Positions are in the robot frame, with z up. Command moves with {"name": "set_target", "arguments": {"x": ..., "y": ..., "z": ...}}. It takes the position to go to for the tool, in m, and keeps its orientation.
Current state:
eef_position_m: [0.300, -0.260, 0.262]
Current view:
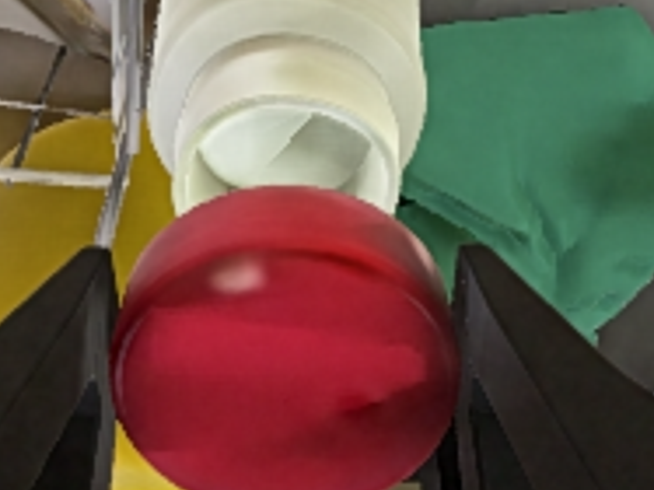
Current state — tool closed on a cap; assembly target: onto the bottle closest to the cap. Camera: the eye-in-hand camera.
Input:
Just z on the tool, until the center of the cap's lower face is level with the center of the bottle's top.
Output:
{"name": "set_target", "arguments": {"x": 0.300, "y": -0.260, "z": 0.232}}
